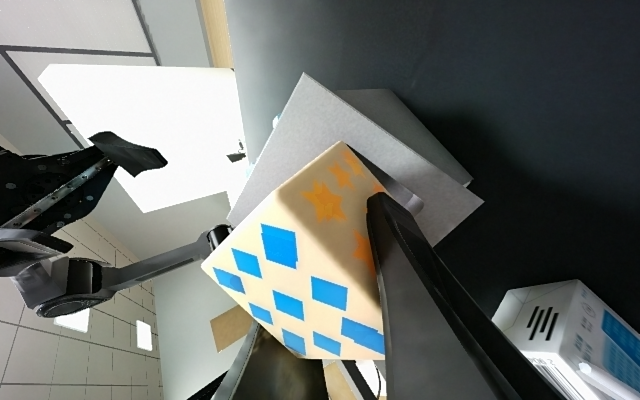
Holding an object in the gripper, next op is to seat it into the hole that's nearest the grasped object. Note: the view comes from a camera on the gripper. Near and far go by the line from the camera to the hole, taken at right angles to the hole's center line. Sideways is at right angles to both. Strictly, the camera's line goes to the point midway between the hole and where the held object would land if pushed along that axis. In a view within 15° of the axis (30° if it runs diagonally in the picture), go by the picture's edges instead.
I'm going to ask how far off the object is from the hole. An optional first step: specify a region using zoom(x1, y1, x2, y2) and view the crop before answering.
zoom(230, 70, 530, 370)
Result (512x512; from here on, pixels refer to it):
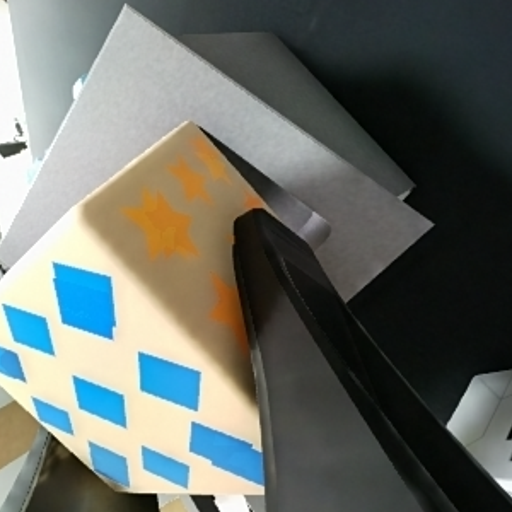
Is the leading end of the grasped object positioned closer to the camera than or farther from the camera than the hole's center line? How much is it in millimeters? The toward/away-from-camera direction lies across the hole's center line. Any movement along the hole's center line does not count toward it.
closer, 1.2 mm
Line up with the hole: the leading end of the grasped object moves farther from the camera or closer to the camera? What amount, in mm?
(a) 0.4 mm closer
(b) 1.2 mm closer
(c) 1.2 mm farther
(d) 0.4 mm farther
c
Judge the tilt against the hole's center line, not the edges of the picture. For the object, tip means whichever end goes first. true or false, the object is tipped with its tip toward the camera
true
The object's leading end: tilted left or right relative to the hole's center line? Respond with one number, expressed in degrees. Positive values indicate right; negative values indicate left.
1
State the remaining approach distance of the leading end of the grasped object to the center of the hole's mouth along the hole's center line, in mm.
11.8 mm
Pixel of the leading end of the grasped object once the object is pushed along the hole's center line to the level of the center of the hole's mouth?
(193, 232)
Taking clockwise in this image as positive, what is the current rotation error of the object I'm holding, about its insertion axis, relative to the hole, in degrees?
+13°
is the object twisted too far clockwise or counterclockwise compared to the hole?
clockwise
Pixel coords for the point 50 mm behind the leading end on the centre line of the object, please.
(118, 371)
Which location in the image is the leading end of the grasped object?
(188, 242)
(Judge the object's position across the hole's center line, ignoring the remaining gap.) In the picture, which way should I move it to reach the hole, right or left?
right
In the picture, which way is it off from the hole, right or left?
left
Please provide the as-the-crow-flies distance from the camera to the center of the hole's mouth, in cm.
11.6 cm
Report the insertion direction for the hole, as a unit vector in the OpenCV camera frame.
[0.26, -0.23, 0.94]
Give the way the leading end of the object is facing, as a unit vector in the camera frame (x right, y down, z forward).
[0.37, -0.46, 0.81]
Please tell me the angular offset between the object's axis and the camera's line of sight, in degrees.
36°
